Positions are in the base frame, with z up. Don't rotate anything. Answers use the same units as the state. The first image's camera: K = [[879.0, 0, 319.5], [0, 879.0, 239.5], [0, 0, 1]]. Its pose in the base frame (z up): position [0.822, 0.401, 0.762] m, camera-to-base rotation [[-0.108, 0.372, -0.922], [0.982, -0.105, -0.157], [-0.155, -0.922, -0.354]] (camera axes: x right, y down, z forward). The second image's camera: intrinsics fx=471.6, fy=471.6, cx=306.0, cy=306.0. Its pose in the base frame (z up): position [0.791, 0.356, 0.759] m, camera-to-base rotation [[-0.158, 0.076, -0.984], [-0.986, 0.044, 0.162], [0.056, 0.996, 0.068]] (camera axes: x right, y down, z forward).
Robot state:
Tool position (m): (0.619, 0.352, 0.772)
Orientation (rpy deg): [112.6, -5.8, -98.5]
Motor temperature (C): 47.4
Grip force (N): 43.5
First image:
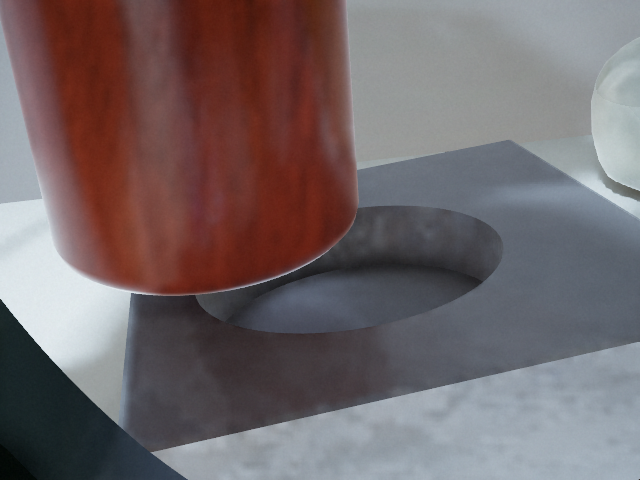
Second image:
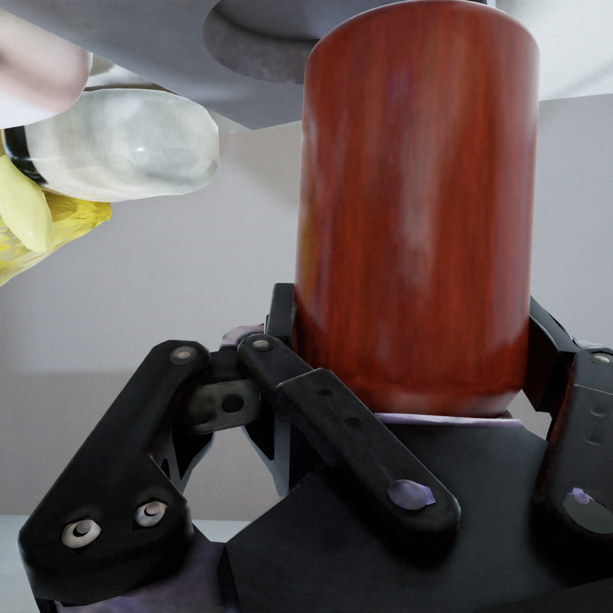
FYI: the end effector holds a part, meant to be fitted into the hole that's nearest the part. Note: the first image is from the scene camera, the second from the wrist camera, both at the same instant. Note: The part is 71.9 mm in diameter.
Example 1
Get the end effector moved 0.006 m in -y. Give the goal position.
(0.619, 0.346, 0.772)

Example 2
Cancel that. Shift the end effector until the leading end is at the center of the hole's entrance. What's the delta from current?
(0.002, 0.032, -0.011)
